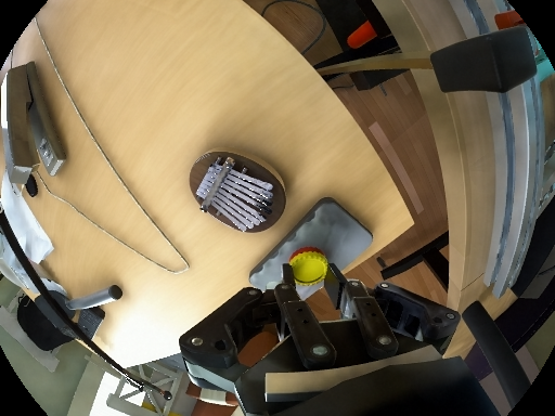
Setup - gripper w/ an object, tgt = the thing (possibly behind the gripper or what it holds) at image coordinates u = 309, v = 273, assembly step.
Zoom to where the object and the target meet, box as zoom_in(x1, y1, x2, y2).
zoom_in(250, 200, 360, 310)
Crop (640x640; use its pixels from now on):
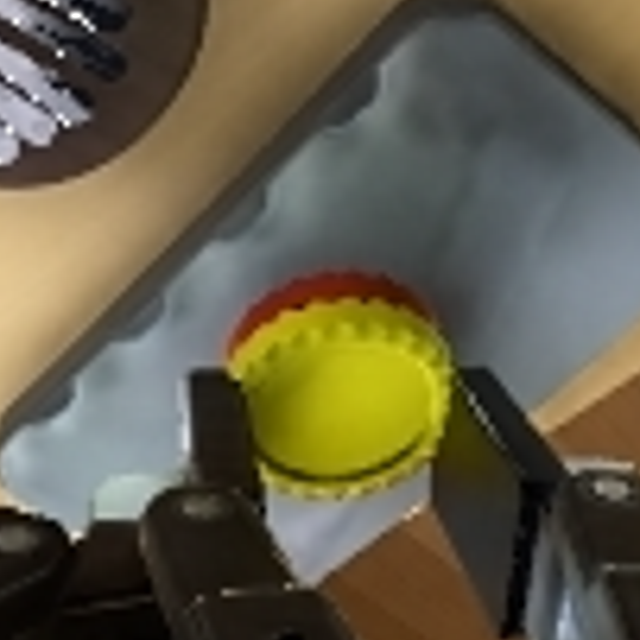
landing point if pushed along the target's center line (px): (336, 386)
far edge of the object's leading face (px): (351, 465)
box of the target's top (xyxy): [232, 339, 457, 500]
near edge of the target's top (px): (329, 341)
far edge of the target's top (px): (359, 498)
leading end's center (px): (336, 387)
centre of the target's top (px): (345, 425)
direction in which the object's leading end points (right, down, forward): [-0.02, -0.45, 0.89]
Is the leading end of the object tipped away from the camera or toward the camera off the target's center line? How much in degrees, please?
0 degrees
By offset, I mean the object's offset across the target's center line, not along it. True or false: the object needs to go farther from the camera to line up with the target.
True
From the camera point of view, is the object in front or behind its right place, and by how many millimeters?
In front, 7.9 mm
